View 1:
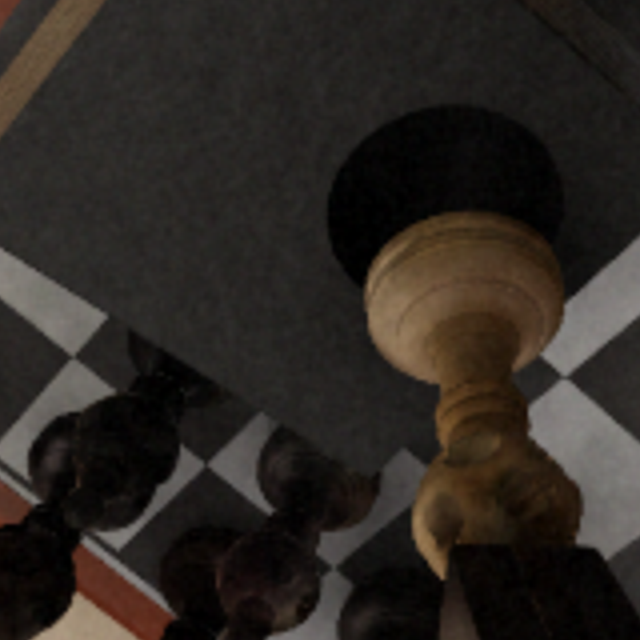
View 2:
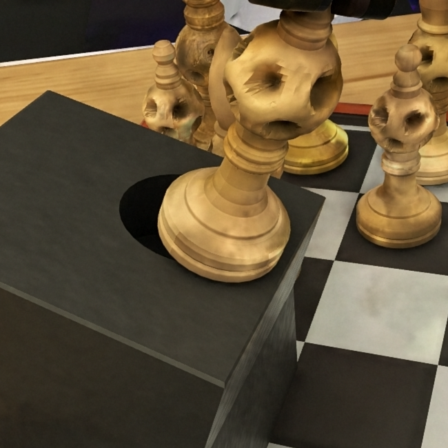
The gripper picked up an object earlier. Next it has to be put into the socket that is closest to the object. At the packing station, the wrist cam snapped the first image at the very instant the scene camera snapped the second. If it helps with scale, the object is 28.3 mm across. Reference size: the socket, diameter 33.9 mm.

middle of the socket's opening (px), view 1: [445, 214]
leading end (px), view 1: [461, 283]
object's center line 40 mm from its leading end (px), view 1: [492, 495]
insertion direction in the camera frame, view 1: [-0.06, -0.64, 0.77]
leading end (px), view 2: [219, 234]
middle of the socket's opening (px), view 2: [192, 217]
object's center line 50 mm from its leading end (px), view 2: [292, 44]
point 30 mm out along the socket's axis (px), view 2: [220, 102]
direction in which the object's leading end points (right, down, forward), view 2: [-0.20, 0.63, 0.75]
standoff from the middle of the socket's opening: 2.6 mm
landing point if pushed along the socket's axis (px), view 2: [216, 243]
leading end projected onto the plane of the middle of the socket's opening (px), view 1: [459, 273]

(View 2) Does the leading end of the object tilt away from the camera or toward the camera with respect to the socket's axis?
away

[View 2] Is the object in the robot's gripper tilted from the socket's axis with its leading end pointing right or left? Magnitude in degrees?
left, 4°

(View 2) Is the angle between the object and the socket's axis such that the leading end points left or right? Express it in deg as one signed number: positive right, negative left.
-4

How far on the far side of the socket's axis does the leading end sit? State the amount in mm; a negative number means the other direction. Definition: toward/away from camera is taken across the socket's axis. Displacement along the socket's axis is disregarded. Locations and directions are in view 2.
-7.5

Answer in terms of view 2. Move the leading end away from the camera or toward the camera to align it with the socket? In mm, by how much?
away, 7.5 mm

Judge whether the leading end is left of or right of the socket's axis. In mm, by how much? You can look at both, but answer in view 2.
right, 6.9 mm

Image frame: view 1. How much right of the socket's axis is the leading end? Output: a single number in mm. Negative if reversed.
0.3
